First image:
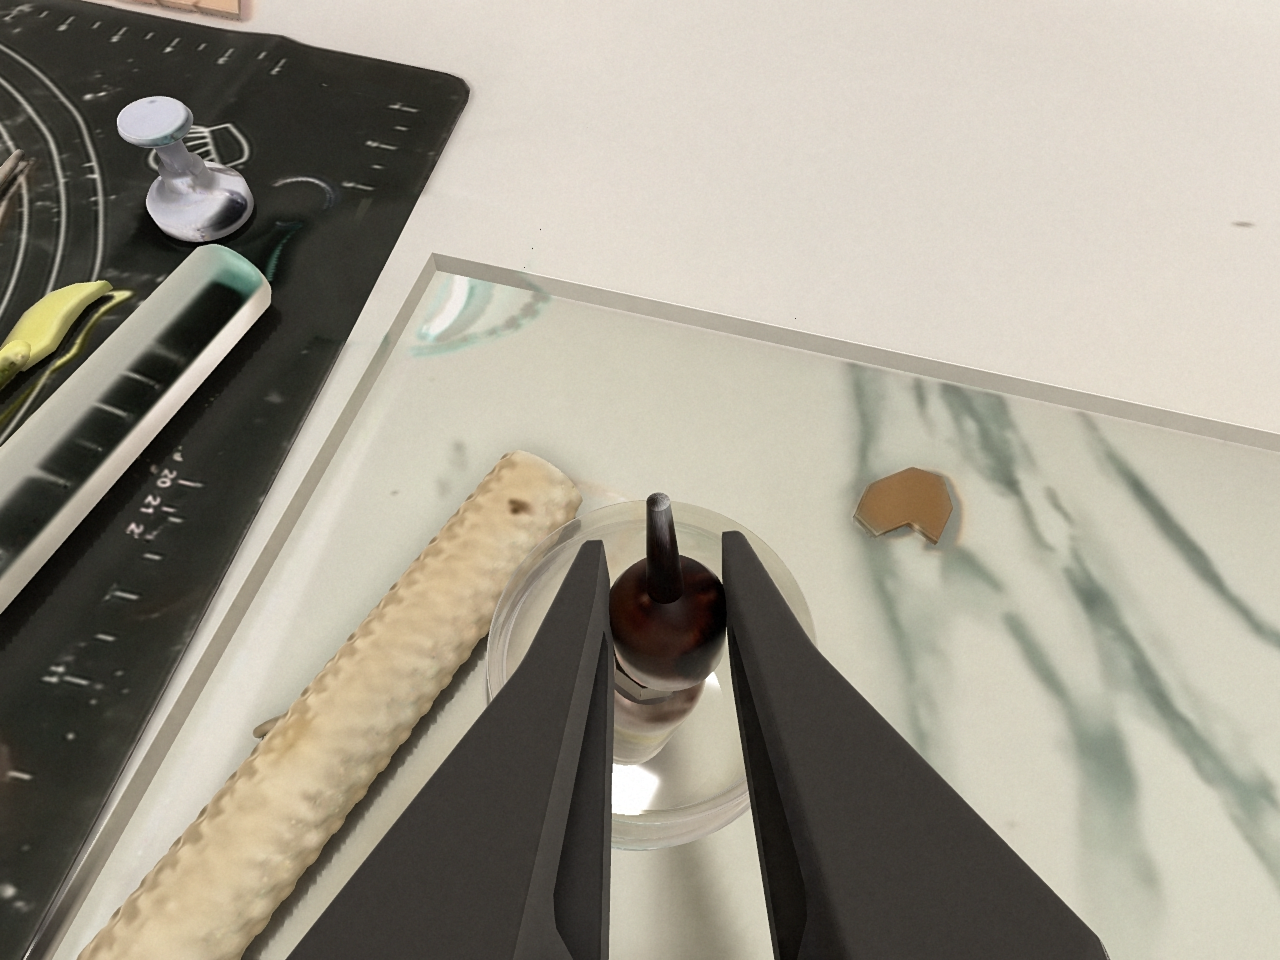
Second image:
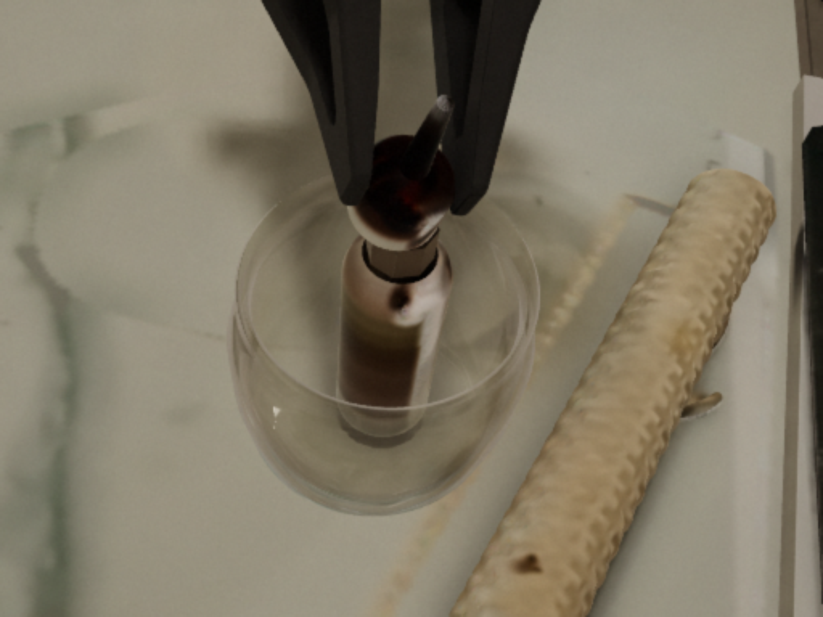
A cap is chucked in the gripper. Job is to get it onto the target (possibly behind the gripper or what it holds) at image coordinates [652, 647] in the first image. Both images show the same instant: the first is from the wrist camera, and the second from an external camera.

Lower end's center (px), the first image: (669, 641)
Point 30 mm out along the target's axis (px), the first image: (668, 594)
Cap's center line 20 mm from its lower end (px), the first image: (664, 584)
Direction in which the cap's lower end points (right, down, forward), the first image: [0.07, 0.63, 0.77]
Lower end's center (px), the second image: (392, 209)
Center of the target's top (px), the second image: (404, 222)
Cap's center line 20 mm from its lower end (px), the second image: (415, 164)
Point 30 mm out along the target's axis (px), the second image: (418, 128)
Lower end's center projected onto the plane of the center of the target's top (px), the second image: (391, 222)
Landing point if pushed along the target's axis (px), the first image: (667, 648)
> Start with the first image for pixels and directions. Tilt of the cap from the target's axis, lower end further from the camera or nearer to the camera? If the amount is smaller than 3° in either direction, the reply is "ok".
Nearer
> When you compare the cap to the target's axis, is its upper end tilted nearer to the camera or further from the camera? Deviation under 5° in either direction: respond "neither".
Further
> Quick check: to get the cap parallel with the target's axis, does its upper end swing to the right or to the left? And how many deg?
11° right
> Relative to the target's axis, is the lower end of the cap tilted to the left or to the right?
Right
